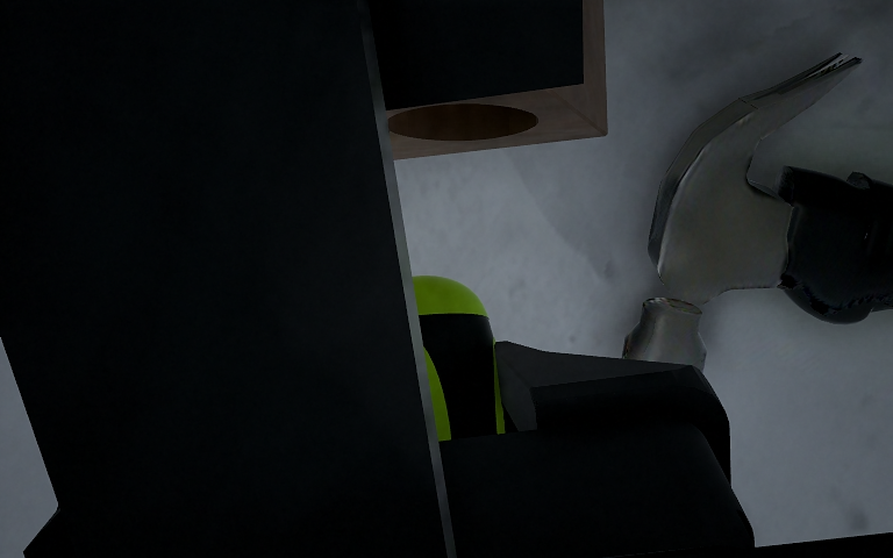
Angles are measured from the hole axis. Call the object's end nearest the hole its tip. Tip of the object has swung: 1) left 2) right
1
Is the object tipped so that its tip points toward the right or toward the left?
Its tip points toward the left.
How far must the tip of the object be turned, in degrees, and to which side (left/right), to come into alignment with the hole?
4 degrees, right
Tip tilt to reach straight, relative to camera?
8° toward the camera.
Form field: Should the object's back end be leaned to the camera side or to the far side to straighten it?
The back end should be leaned 8° to the far side.
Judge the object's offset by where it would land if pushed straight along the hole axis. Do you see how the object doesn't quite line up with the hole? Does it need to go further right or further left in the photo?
It needs to go further right.
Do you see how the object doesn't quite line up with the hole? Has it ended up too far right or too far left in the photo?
It's ended up too far left.
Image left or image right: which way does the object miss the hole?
Image left
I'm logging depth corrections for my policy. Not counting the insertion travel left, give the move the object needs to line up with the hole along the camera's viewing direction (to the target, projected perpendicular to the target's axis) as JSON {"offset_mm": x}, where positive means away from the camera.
{"offset_mm": -4.0}
